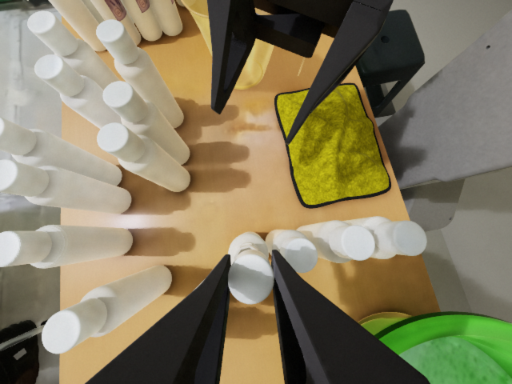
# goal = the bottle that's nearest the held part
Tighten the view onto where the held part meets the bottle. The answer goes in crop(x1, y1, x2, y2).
crop(210, 230, 310, 330)
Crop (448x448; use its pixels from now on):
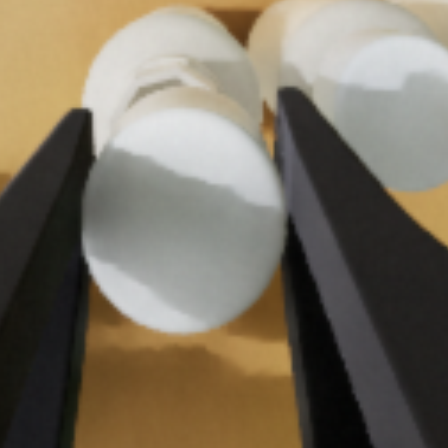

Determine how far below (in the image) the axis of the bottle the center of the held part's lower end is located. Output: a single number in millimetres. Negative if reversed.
3.6

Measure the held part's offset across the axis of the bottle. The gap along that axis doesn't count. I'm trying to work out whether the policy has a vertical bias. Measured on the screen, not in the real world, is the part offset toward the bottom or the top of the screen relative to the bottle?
Bottom

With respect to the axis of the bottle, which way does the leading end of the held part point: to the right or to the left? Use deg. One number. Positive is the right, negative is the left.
0
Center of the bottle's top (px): (168, 131)
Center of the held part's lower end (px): (185, 177)
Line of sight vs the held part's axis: 11°
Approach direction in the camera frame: [-0.02, 0.20, 0.98]
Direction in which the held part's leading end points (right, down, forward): [-0.01, 0.20, 0.98]
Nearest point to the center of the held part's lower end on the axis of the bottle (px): (165, 150)
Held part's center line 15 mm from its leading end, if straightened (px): (185, 204)
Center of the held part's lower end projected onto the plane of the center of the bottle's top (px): (186, 154)
